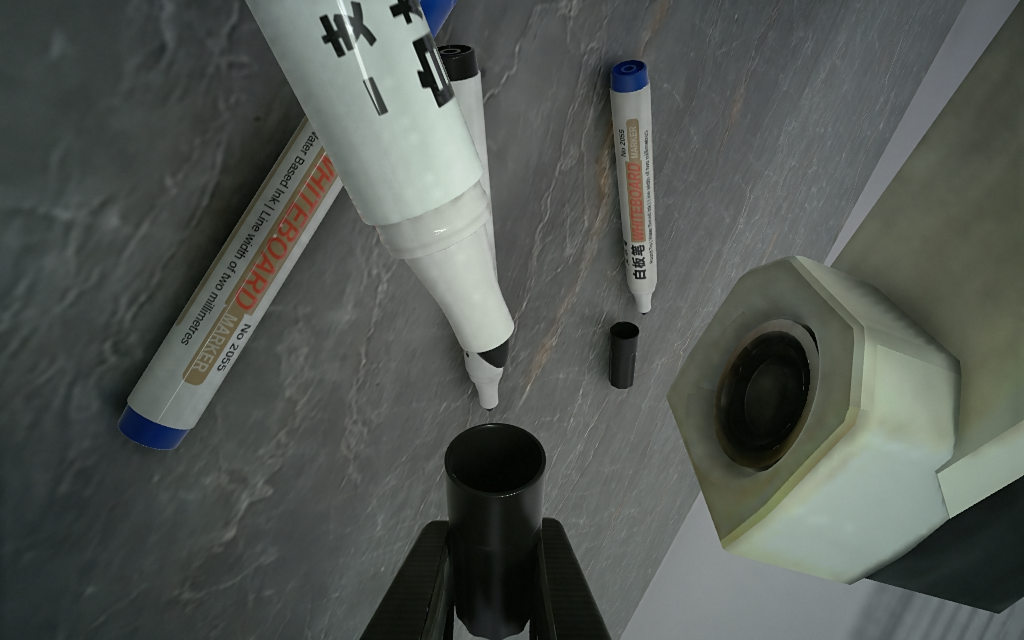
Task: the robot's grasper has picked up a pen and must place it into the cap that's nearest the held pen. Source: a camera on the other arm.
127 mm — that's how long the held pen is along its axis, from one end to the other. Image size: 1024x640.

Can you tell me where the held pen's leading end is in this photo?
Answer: (502, 366)
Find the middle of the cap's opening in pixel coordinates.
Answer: (495, 456)
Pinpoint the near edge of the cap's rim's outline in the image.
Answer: (495, 491)
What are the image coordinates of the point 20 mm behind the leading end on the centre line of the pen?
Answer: (437, 224)
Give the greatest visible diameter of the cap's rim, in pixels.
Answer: 89
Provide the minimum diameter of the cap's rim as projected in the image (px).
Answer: 64
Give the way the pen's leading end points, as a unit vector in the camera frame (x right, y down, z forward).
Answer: [0.34, 0.80, 0.50]
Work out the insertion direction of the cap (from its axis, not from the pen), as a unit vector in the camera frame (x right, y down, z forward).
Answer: [-0.01, 0.85, 0.52]
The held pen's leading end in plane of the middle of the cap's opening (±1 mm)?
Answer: No
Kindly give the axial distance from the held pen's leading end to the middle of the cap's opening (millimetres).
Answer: 15.3
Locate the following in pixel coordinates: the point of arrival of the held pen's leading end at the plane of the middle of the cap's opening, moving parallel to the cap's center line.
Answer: (501, 455)
